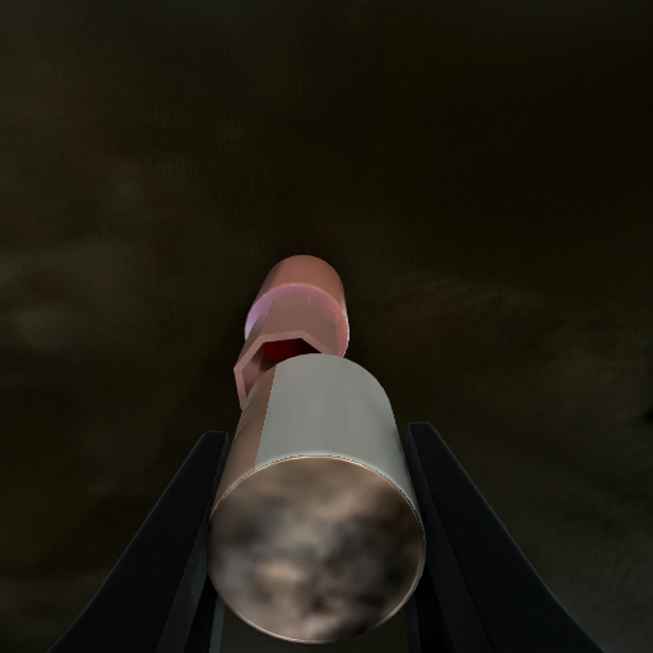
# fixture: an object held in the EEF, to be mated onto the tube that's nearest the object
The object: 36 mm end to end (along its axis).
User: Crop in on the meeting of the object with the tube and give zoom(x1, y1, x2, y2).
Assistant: zoom(140, 270, 520, 650)
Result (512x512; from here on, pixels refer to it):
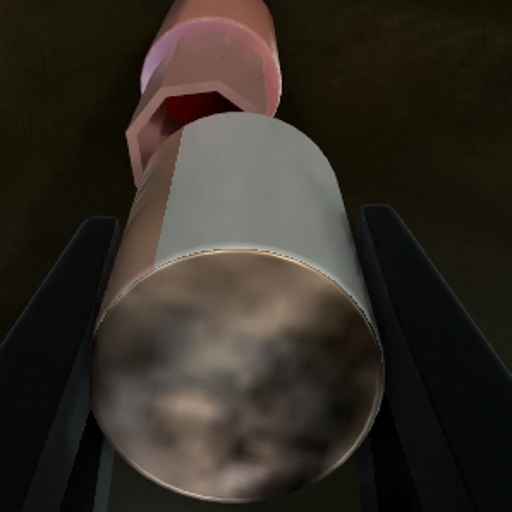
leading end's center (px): (238, 206)
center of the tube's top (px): (200, 150)
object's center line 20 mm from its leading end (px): (237, 288)
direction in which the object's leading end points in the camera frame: [-0.01, -0.27, 0.96]
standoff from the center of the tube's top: 9.2 mm
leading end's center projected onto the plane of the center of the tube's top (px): (239, 178)
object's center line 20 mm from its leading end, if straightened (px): (236, 286)
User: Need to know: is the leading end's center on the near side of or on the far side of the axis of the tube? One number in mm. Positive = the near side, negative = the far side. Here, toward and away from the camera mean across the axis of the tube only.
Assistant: -3.6
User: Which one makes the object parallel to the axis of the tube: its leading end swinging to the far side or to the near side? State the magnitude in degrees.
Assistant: 1° to the far side
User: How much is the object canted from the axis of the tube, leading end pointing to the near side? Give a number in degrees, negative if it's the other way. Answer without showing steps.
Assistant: 1
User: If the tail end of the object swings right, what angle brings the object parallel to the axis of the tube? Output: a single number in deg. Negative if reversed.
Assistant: 0
